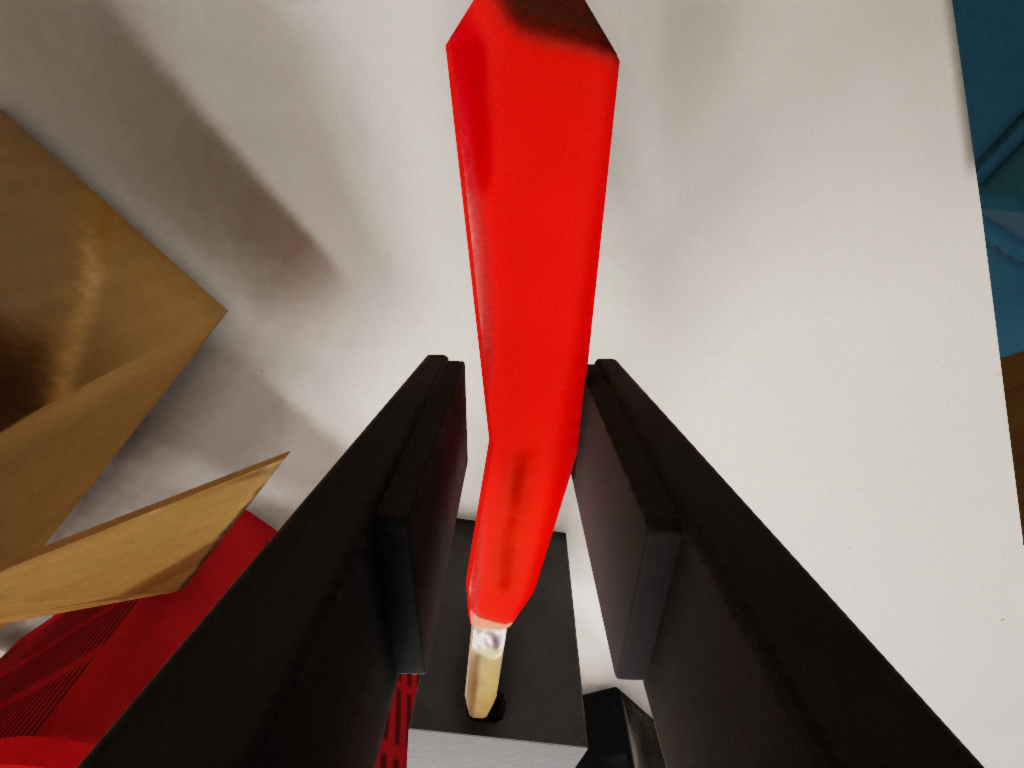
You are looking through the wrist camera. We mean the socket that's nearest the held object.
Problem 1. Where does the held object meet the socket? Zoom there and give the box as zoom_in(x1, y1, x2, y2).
zoom_in(390, 580, 540, 730)
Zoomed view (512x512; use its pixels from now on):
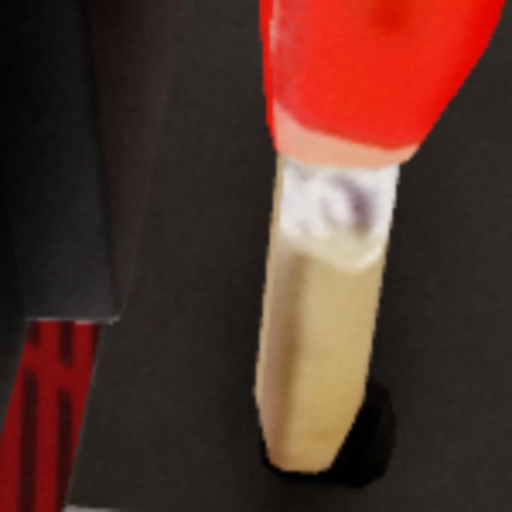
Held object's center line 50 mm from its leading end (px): (342, 42)
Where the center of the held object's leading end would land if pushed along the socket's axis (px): (300, 450)
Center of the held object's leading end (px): (302, 445)
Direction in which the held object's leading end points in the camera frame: [-0.09, 0.91, 0.40]
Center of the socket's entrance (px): (327, 425)

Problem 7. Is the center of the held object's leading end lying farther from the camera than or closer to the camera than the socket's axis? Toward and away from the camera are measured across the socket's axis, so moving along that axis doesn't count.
Closer

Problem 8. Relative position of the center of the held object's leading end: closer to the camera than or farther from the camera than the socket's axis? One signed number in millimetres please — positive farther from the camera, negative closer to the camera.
-2

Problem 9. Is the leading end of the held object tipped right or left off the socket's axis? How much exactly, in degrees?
Right, 5°

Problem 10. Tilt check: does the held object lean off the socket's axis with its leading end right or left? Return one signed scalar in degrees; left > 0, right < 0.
-5

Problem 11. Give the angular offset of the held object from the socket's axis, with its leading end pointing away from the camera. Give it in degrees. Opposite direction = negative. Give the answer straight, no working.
-6
